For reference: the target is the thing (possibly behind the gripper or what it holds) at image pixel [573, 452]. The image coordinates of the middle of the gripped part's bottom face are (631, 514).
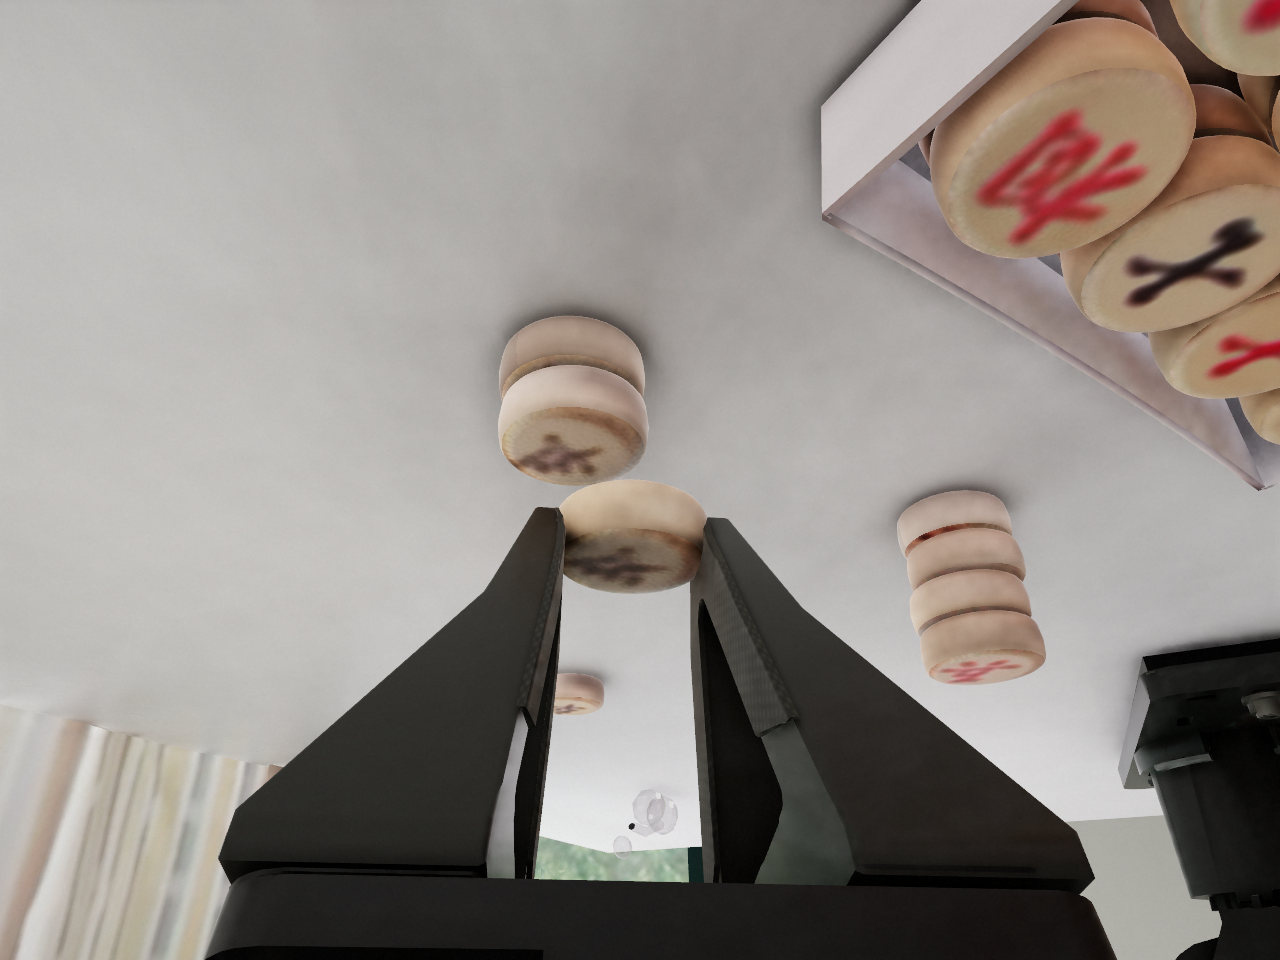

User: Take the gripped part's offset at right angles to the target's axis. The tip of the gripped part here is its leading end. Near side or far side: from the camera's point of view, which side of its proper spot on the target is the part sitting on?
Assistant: Far side
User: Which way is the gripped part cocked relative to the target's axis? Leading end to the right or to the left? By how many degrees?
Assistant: 1.1° right
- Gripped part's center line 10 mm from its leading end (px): (630, 566)
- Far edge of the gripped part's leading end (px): (628, 547)
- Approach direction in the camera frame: [-0.01, -0.85, 0.52]
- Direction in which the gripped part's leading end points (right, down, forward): [0.01, -0.85, 0.52]
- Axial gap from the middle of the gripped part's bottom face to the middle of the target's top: 10 mm
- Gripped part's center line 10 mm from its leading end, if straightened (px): (631, 566)
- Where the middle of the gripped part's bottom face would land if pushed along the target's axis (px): (631, 463)
